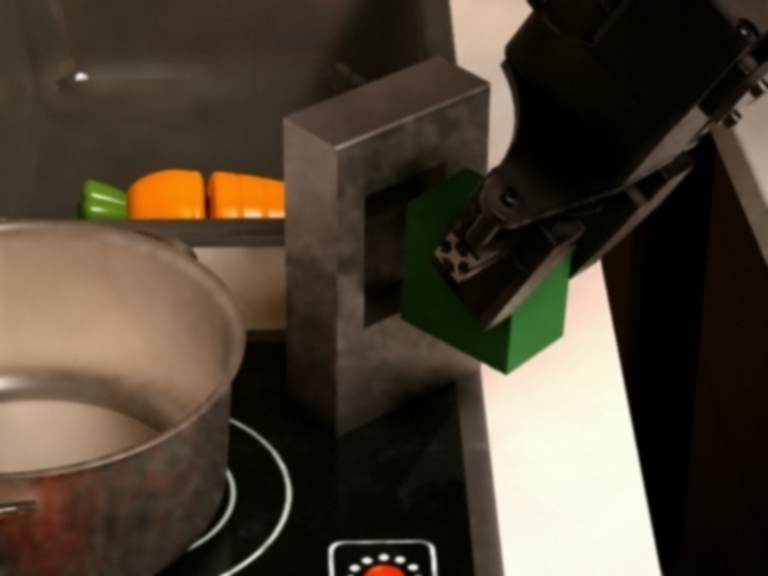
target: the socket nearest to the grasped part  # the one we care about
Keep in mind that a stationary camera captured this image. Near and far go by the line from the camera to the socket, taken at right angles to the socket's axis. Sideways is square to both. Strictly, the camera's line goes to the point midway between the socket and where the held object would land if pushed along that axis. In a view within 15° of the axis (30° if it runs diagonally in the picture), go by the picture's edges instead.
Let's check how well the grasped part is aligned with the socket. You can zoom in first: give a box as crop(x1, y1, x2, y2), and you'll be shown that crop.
crop(280, 110, 630, 460)
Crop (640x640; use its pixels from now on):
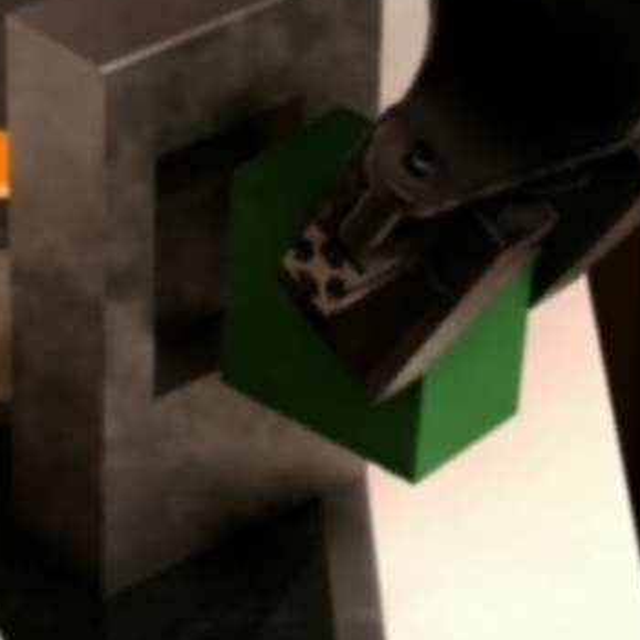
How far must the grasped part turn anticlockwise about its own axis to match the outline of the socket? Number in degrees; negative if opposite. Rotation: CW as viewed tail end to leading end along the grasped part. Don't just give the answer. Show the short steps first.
Across its leading end, its midline runs from [272, 348] to [286, 135]
Matched to the socket, that would run from [272, 348] to [287, 135]
So it's rolled about 0°
Final answer: 0
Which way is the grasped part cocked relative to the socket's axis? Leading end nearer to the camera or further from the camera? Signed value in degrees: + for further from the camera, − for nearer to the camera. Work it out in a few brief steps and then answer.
Leading end at [279, 243]
30 mm back along its center line: [435, 323]
If it were straight, that would be at [415, 325]
The difference has a component of 18.5 px further from the camera
At about 4.11 px/mm, that's 18.5 / 4.11 = 4.5 mm
Its tail end leans asin(4.5 / 30) = 9° that way, so its leading end points nearer to the camera
Final answer: -9
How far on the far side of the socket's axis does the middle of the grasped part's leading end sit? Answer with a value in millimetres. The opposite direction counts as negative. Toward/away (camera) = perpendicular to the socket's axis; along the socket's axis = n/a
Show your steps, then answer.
Leading end at [279, 243], socket at [228, 248]
Gap along the axis ≈ 3.8 mm
Pushed straight in, it lands at [262, 233]
Its miss has a component of 22.2 px further from the camera
Scale that way ≈ 4.21 px/mm
Offset = 22.2 / 4.21 = 5.3 mm
Final answer: 5.3
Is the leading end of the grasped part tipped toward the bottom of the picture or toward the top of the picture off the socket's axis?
down
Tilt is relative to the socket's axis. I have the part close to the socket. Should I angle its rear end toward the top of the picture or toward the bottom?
Bottom
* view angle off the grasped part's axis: 60°
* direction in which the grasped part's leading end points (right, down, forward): [-0.76, -0.40, 0.51]
